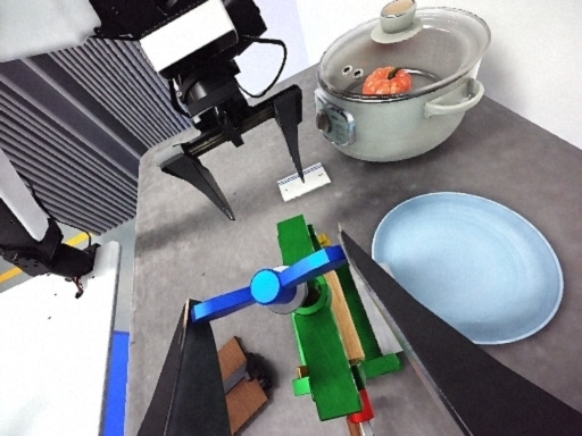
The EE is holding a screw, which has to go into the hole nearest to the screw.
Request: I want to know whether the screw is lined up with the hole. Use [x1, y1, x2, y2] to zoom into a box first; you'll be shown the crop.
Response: [250, 230, 370, 350]
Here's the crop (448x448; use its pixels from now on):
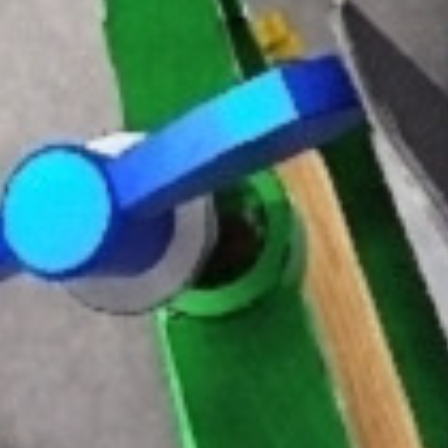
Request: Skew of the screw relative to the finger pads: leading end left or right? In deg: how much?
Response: 1° right
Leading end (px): x=185, y=228
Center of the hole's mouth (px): x=205, y=225
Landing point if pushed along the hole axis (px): x=192, y=234
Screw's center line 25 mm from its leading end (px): x=136, y=221
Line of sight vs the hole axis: 19°
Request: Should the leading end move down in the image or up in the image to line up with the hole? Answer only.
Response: Up
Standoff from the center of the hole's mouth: 4.9 mm
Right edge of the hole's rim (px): x=263, y=221
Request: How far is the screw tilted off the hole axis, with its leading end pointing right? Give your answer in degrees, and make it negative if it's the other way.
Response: 2
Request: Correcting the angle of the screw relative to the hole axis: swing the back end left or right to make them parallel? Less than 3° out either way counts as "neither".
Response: neither
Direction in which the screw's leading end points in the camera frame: [0.31, 0.32, 0.89]
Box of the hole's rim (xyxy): [149, 167, 263, 287]
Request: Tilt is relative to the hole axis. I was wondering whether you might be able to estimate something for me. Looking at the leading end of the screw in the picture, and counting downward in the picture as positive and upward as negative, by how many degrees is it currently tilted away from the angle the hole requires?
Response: -10°
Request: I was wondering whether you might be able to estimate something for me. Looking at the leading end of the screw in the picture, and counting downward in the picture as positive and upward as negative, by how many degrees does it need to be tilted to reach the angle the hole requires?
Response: +10°
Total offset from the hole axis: 2.7 mm
